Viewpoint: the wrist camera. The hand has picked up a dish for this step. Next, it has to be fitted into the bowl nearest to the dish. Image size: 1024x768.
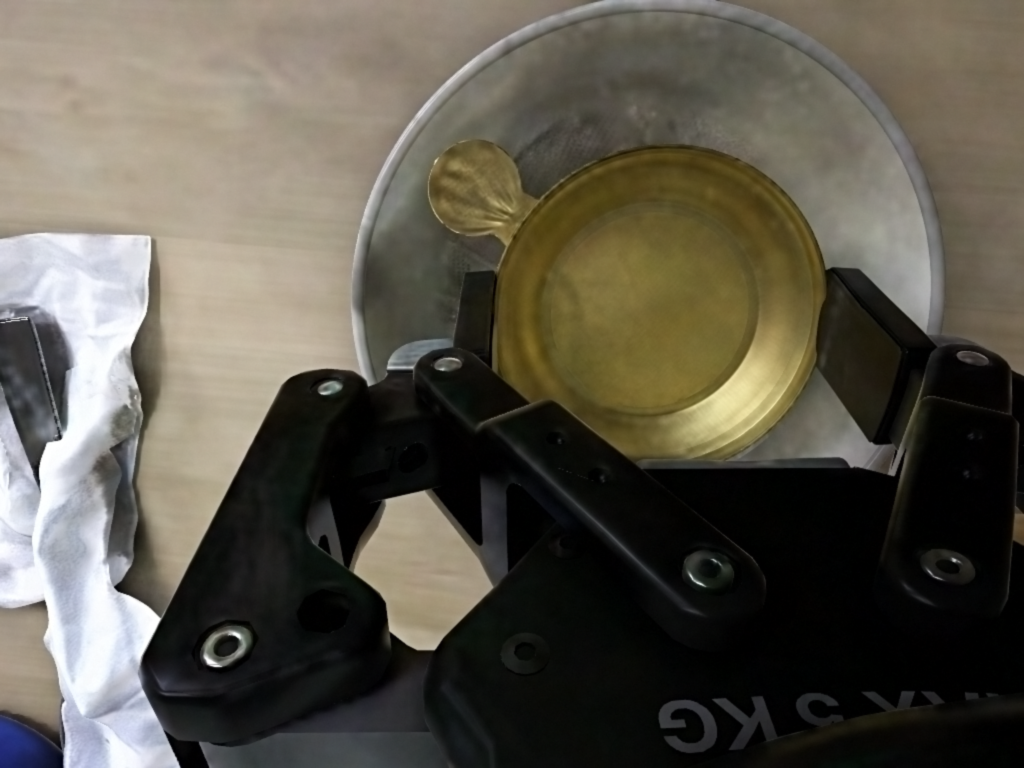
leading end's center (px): (649,313)
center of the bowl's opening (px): (640,316)
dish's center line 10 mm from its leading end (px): (657,321)
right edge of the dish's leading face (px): (768,312)
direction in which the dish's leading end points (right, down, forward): [0.00, -0.29, 0.96]
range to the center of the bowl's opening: 17.7 cm
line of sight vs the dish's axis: 16°
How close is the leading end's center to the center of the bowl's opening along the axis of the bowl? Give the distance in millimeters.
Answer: Can't tell exactly when looking along the axis: probably 2 to 21 mm. A look from the side would settle it.
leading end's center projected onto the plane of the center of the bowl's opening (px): (646,310)
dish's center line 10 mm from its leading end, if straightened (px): (654,318)
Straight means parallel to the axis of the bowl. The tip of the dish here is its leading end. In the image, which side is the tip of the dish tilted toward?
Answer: Left
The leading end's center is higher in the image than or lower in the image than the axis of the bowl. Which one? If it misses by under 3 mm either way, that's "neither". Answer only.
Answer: neither
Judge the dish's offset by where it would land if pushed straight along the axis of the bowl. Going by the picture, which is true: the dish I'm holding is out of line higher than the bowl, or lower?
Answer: higher
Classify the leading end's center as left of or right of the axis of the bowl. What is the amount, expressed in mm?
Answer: right, 1 mm
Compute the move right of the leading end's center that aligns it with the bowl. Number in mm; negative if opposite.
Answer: -1
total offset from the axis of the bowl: 2 mm
